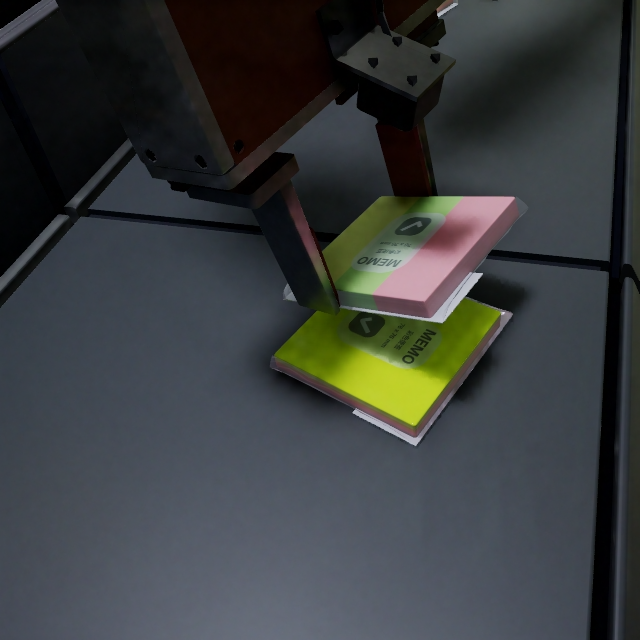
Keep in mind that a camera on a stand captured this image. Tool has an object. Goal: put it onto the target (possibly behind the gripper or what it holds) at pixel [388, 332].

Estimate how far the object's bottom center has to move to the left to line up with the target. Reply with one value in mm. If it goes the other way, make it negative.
9.9
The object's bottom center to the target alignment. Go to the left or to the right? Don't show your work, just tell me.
Left
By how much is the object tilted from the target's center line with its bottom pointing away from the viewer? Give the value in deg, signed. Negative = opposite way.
-10.5
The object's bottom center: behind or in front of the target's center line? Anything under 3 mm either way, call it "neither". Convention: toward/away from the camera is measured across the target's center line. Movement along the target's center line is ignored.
Behind
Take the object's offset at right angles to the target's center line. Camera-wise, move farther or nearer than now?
Nearer
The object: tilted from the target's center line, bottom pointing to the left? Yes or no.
No
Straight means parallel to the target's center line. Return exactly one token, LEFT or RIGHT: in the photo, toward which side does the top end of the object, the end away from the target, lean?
LEFT
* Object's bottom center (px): (405, 259)
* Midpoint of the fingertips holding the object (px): (371, 247)
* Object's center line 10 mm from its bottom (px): (398, 241)
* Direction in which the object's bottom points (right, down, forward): [0.36, 0.78, 0.51]
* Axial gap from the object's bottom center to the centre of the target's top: 26.8 mm
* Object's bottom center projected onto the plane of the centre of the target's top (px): (407, 302)
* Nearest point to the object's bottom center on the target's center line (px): (384, 290)
